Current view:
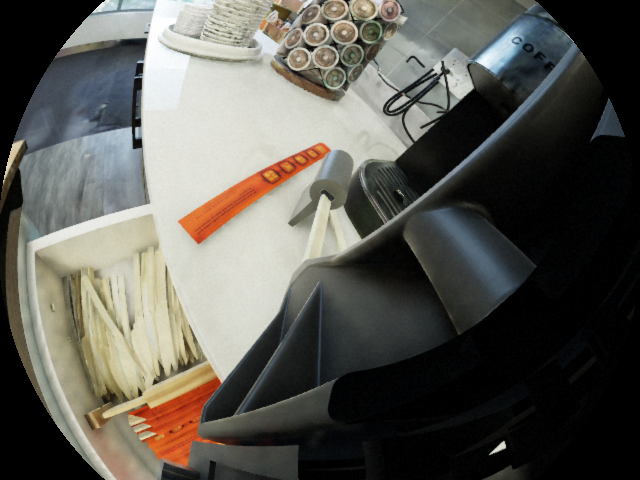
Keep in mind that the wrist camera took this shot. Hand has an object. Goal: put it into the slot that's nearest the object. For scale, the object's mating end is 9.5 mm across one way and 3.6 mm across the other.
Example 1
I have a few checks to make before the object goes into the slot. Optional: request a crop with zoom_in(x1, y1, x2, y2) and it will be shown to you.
zoom_in(270, 150, 370, 250)
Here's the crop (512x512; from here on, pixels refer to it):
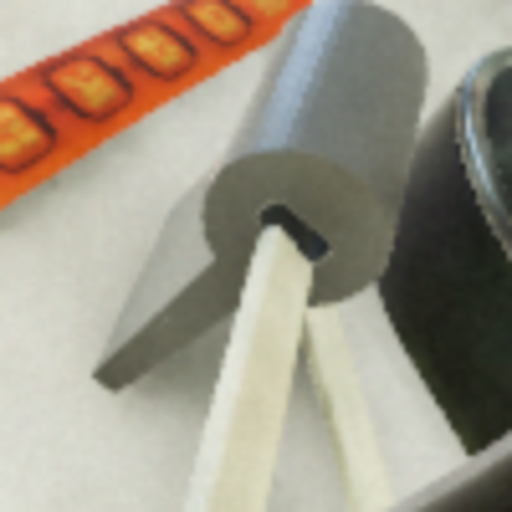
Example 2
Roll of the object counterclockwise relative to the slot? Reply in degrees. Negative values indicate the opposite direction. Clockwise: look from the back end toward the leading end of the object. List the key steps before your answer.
Across its leading end, its midline runs from (277, 252) to (298, 242)
Matched to the slot, that would run from (279, 254) to (296, 240)
So it's rolled about 14° clockwise
=> -14
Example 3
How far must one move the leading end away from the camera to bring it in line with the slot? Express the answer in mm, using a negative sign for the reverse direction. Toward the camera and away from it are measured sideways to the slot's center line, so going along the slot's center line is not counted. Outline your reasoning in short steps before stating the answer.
Leading end at (287, 247), slot at (294, 232)
Gap along the axis ≈ 3.8 mm
Pushed straight in, it lands at (293, 231)
Its miss has a component of 0.8 px toward the camera
Scale that way ≈ 5.59 px/mm
Offset = 0.8 / 5.59 = 0.1 mm
=> +0.1
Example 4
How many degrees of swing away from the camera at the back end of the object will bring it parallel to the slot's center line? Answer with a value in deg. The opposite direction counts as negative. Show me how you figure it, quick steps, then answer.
Leading end at (287, 247)
30 mm back along its center line: (254, 388)
If it were straight, that would be at (237, 397)
The difference has a component of 13.8 px toward the camera
At about 5.82 px/mm, that's 13.8 / 5.82 = 2.4 mm
Its back end leans asin(2.4 / 30) = 5° that way, so its leading end points away from the camera
=> +5
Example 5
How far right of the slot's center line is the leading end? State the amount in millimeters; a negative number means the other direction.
-0.2
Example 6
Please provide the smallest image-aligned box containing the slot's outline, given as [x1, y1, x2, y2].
[254, 198, 335, 265]
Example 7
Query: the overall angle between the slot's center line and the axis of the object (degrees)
5°
